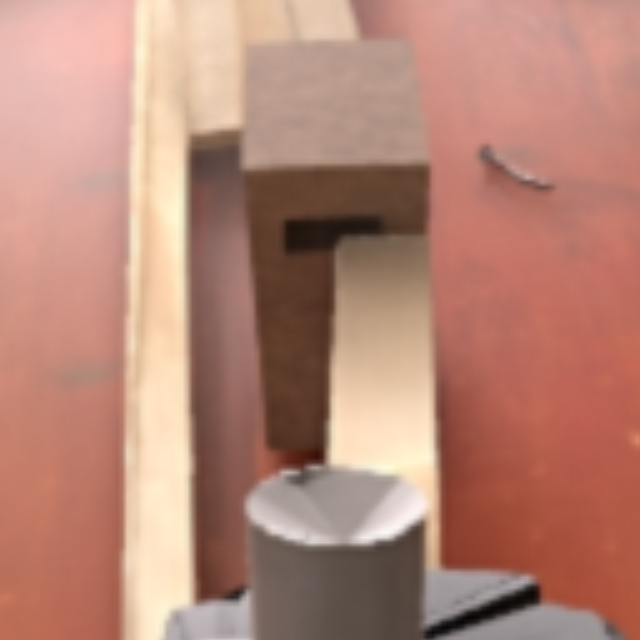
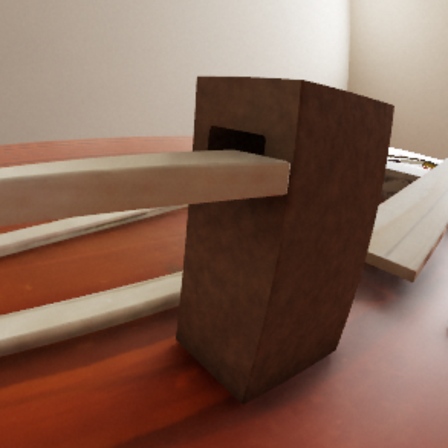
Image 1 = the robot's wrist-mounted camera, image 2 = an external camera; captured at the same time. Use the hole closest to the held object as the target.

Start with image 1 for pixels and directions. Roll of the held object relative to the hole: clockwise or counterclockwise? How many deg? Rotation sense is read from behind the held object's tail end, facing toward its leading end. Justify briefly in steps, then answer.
Across its leading end, its midline runs from (338, 246) to (429, 245)
Matched to the hole, that would run from (338, 245) to (429, 246)
So it's rolled about 2° counterclockwise
So: 2° counterclockwise
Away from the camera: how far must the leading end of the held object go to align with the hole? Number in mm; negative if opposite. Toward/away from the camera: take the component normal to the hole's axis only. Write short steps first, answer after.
Image 1: leading end at (383, 246), hole at (333, 234)
Image 2: leading end at (260, 170), hole at (233, 149)
Let g be the gap along the axis, d the offset away from image 1's camera, and s the offset to the right in image 1
s ≈ 8.8 mm
In image 1 it looks 2.6 mm out along the axis: 0.64 g + 0.77 d - 0.02 s = 2.6
In image 2 it looks 4.4 mm across the axis (down is positive): 0.99 d + 0.12 s = 4.4
Solving: g = 0.3 mm, d = 3.4 mm
So: -3.4
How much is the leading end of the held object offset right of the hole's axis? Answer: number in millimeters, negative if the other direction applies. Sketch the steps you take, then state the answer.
Leading end at (383, 246), hole at (333, 234)
Gap along the axis ≈ 0.3 mm
Pushed straight in, it lands at (383, 244)
Its miss has a component of 48.9 px right
Scale that way ≈ 5.58 px/mm
Offset = 48.9 / 5.58 = 8.8 mm
So: 8.8
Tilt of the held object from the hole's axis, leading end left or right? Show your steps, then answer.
Leading end at (383, 246)
50 mm back along its center line: (382, 447)
If it were straight, that would be at (402, 447)
The difference has a component of 19.3 px left
At about 6.31 px/mm, that's 19.3 / 6.31 = 3.1 mm
Its tail end leans asin(3.1 / 50) = 4° that way, so its leading end points right
So: Right
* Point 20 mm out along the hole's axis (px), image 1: (338, 307)
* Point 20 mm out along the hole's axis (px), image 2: (154, 151)
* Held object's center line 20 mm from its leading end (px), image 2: (175, 174)
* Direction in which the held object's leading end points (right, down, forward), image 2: [0.91, -0.13, 0.40]
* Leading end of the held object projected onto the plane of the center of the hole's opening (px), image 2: (261, 170)
